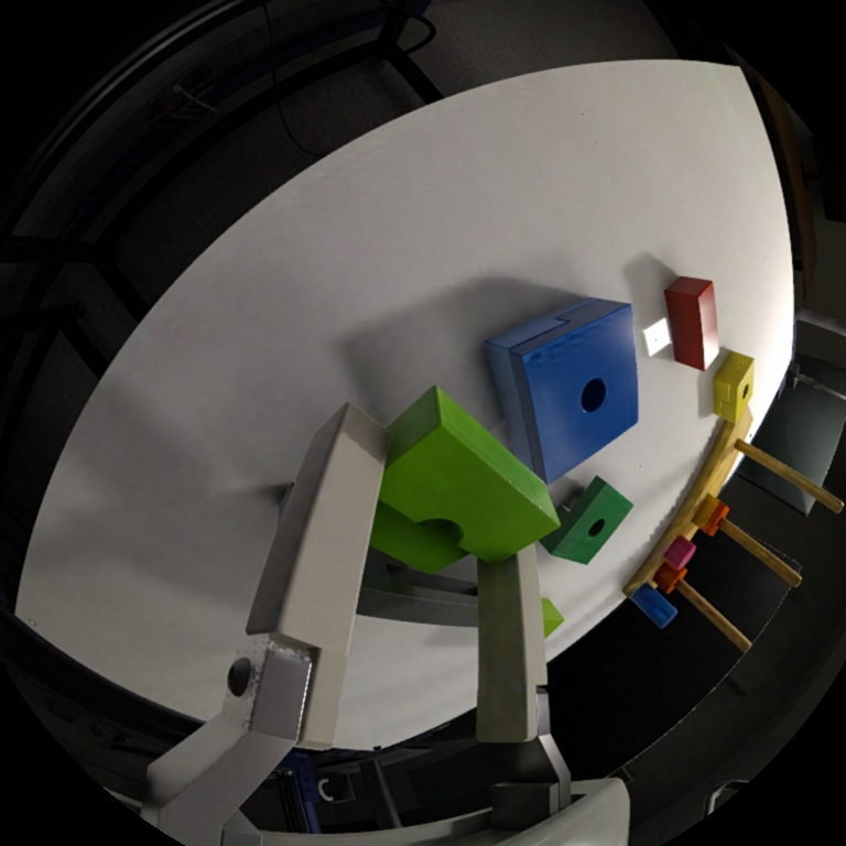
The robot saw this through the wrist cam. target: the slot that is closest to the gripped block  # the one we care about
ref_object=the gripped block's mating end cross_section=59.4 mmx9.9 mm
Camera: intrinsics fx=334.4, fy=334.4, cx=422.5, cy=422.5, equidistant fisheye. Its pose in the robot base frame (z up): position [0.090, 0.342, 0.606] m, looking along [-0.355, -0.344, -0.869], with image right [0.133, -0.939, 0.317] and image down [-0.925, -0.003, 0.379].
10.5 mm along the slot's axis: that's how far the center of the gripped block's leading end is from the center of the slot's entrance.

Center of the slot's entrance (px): (443, 583)
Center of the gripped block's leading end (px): (376, 538)
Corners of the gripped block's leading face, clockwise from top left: (315, 491), (429, 556), (430, 575), (309, 512)
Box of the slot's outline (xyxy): [384, 563, 492, 598]
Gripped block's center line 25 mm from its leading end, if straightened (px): (410, 489)
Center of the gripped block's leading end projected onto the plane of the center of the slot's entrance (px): (364, 556)
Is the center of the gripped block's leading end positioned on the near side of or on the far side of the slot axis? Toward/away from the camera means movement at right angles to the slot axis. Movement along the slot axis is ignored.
Near side
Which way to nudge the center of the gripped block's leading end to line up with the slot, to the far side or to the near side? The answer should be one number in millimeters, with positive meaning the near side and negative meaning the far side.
-22.0
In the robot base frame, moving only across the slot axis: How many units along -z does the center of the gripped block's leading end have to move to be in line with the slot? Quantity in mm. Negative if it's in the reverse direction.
-5.9
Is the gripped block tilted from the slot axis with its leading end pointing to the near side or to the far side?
Far side
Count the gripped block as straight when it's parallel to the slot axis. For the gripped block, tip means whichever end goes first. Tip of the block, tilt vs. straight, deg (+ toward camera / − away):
-9.7°
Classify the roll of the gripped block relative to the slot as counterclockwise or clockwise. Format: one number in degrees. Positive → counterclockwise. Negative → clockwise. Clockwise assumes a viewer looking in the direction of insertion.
-6.4
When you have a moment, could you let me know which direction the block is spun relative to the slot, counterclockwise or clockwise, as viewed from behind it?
Clockwise
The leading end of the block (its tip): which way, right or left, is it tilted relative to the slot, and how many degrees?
Left, 17.8°
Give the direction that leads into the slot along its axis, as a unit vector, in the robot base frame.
[-0.89, 0.45, 0.00]
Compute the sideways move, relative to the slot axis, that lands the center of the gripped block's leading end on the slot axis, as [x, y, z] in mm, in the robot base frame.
[-17.9, -35.6, 5.9]
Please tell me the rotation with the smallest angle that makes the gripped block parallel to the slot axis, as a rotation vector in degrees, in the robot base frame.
[8, 17, 7]
